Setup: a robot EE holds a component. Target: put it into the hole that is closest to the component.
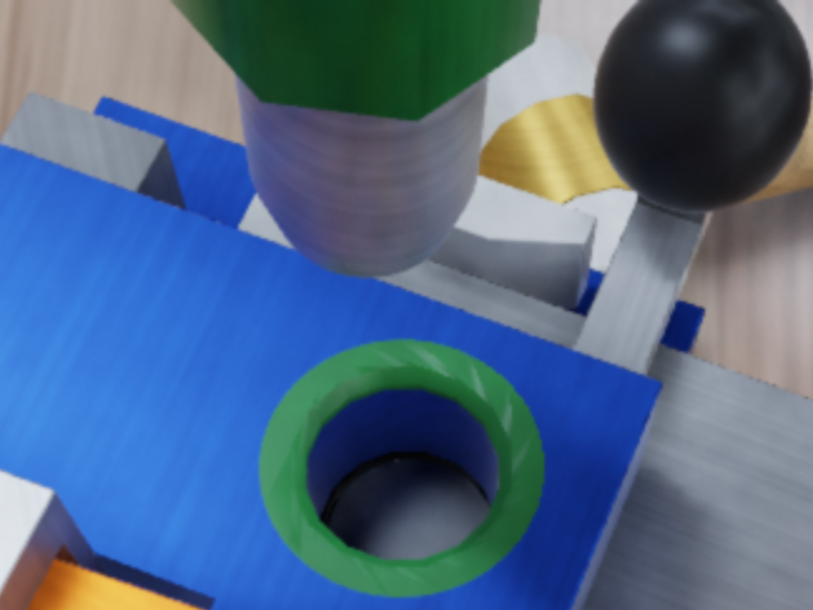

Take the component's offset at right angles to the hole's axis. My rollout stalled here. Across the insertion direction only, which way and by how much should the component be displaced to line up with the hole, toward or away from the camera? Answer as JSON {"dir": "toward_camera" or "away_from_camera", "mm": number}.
{"dir": "toward_camera", "mm": 8.8}
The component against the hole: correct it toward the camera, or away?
toward the camera
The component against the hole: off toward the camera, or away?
away
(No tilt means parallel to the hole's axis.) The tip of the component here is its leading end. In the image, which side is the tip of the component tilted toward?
Left
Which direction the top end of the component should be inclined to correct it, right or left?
It should be inclined to the left.
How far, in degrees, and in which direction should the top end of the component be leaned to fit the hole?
3° to the left
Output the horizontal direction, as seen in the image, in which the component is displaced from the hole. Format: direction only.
left
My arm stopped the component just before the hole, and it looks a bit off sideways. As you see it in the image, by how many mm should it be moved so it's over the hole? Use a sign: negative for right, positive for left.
-0.9 mm
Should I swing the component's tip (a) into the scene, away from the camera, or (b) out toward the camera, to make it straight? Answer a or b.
b
